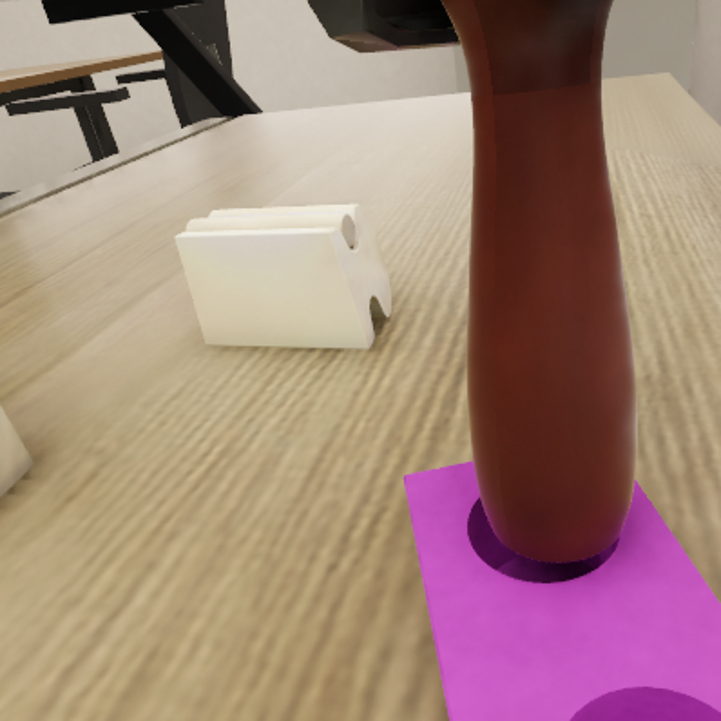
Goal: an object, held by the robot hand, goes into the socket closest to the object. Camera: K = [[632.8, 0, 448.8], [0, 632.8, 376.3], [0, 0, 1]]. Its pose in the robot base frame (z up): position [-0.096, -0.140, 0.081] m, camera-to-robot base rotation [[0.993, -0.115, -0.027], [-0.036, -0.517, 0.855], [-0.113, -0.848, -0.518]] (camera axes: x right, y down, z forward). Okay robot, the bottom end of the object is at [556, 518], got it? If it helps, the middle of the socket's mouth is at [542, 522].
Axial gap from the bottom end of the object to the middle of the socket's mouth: 2.0 mm
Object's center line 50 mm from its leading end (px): [534, 75]
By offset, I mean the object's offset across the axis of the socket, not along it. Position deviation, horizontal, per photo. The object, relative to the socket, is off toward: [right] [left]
Right
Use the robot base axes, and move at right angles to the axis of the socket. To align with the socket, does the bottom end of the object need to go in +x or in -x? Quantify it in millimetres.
-x, 1.5 mm
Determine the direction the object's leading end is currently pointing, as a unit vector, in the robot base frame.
[0.00, -0.09, -1.00]
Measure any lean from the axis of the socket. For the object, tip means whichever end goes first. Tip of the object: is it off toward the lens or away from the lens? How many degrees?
Toward the lens, 5.1°
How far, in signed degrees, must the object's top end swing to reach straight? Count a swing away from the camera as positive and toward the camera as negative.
-5.1°
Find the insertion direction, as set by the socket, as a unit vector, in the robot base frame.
[0.00, 0.00, -1.00]
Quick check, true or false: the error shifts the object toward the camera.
True
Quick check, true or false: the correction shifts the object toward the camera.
False
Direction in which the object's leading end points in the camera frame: [0.11, 0.89, 0.44]
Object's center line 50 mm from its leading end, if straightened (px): [541, 78]
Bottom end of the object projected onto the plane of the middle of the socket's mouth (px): [556, 530]
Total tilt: 5.1 deg
